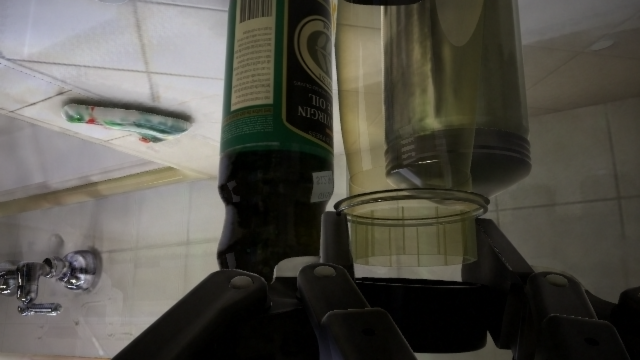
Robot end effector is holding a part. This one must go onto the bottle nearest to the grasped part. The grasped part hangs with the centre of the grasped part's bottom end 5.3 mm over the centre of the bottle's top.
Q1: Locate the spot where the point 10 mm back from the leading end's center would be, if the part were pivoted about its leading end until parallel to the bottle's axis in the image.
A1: (414, 318)
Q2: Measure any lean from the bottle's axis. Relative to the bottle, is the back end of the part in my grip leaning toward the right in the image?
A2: No
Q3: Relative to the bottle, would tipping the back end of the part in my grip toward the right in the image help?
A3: Yes
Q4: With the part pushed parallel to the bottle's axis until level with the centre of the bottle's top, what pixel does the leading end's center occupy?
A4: (411, 261)
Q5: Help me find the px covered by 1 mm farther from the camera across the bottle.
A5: 0.4
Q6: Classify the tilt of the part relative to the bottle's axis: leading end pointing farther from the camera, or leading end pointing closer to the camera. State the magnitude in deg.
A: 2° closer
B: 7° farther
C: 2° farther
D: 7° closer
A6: D
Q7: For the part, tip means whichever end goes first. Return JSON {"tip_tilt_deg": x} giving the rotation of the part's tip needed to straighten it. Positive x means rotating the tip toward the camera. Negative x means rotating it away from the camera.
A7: {"tip_tilt_deg": -7}
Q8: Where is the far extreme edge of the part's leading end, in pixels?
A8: (413, 277)
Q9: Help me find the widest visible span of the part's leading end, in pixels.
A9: 150
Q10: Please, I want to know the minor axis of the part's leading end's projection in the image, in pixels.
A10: 8
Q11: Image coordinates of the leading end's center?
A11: (412, 281)
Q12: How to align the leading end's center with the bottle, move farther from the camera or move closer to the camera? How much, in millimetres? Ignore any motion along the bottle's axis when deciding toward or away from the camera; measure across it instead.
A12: Unclear from this view: somewhere between 7.0 mm closer and 5.0 mm farther. A closer look or another angle would help.
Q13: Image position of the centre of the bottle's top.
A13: (412, 261)
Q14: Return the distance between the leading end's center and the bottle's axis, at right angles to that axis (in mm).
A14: 0.2
